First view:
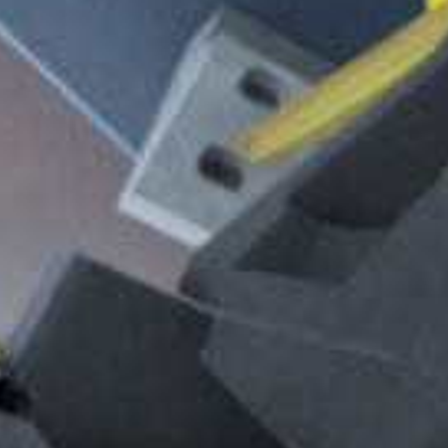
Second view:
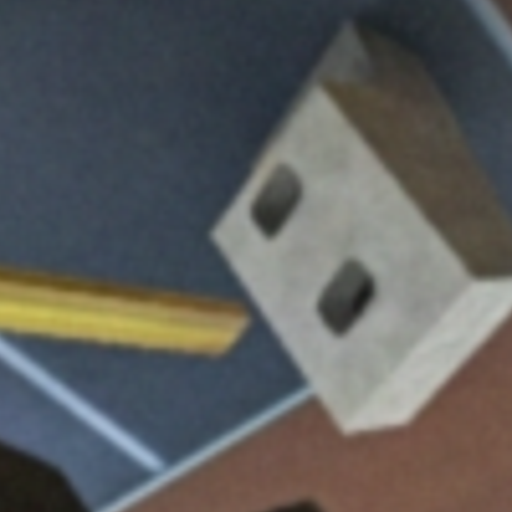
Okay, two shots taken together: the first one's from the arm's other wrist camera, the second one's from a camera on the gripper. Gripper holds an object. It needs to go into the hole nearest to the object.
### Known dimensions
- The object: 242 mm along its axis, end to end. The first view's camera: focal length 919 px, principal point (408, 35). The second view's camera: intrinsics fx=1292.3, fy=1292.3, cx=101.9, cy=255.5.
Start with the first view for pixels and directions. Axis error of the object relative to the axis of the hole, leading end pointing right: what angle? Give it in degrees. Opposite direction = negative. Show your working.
Leading end at (253, 152)
50 mm back along its center line: (364, 82)
If it were straight, that would be at (333, 92)
The difference has a component of 31.5 px right
At about 4.69 px/mm, that's 31.5 / 4.69 = 6.7 mm
Its rear end leans asin(6.7 / 50) = 8° that way, so its leading end points left
=> -8
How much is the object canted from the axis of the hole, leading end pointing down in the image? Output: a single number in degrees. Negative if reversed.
+4
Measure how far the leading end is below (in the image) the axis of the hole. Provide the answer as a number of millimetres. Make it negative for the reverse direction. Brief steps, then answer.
Leading end at (253, 152), hole at (226, 167)
Gap along the axis ≈ 33.2 mm
Pushed straight in, it lands at (215, 181)
Its miss has a component of 14.9 px down in the image
Scale that way ≈ 3.59 px/mm
Offset = 14.9 / 3.59 = 4.2 mm
=> +4.2
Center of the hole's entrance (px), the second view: (345, 297)
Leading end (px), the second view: (229, 329)
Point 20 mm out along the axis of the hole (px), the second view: (272, 301)
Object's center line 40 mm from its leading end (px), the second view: (44, 305)
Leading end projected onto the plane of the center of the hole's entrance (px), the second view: (356, 319)
